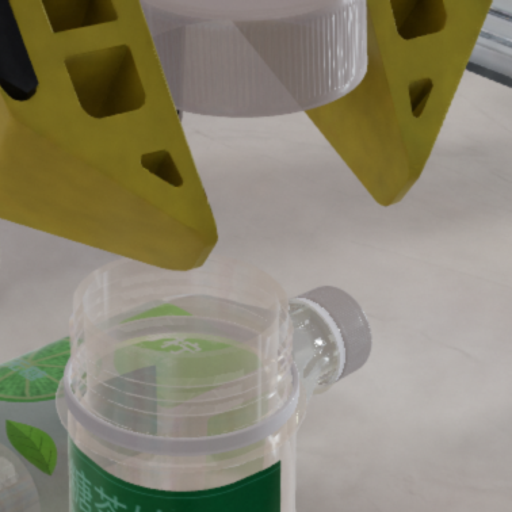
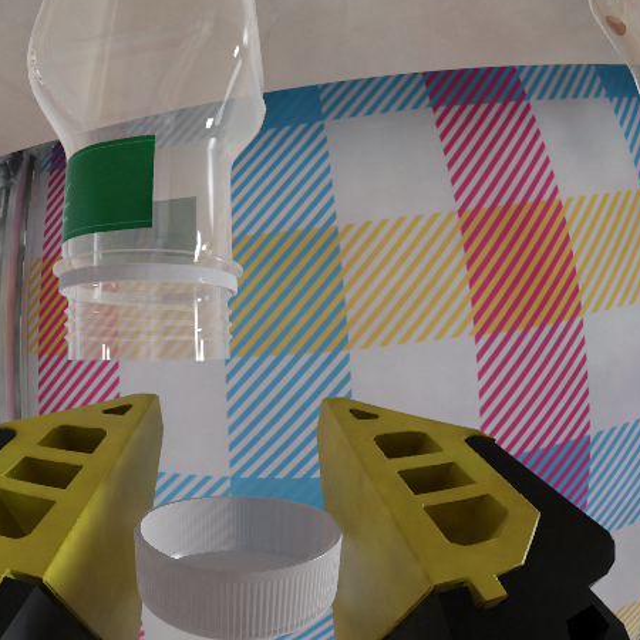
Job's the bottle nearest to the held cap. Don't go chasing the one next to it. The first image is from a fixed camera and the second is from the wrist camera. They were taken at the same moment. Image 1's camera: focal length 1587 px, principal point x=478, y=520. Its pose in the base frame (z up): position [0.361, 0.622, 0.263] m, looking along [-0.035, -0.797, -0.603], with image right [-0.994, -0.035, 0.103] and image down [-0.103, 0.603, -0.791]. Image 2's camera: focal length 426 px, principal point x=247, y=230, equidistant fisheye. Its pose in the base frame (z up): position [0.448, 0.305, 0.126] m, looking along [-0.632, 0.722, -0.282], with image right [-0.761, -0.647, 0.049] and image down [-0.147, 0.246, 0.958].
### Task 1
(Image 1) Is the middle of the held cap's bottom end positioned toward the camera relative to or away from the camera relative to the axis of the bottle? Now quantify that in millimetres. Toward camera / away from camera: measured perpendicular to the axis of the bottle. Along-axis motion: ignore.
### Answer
18.2 mm away
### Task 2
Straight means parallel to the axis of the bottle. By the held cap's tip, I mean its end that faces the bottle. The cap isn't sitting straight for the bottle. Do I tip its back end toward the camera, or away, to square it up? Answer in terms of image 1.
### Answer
Away
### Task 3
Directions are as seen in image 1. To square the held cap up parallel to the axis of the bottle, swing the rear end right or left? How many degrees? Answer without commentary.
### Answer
4° right
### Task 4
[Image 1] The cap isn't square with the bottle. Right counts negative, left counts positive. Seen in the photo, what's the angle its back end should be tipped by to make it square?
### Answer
-4°
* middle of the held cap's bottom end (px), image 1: x=244, y=64
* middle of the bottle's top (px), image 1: x=182, y=301
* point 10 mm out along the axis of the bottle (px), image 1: x=181, y=247
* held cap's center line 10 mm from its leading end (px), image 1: x=241, y=4
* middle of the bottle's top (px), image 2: x=149, y=360
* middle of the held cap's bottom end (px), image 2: x=238, y=526
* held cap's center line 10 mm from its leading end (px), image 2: x=237, y=567
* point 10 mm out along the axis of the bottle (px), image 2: x=150, y=405
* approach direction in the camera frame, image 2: [-0.05, -0.96, 0.28]
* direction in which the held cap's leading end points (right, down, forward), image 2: [0.02, -0.96, 0.29]
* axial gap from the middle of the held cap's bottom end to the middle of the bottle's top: 34.4 mm
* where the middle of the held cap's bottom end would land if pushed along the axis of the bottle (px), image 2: x=229, y=359
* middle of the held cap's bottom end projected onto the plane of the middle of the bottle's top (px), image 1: x=241, y=251
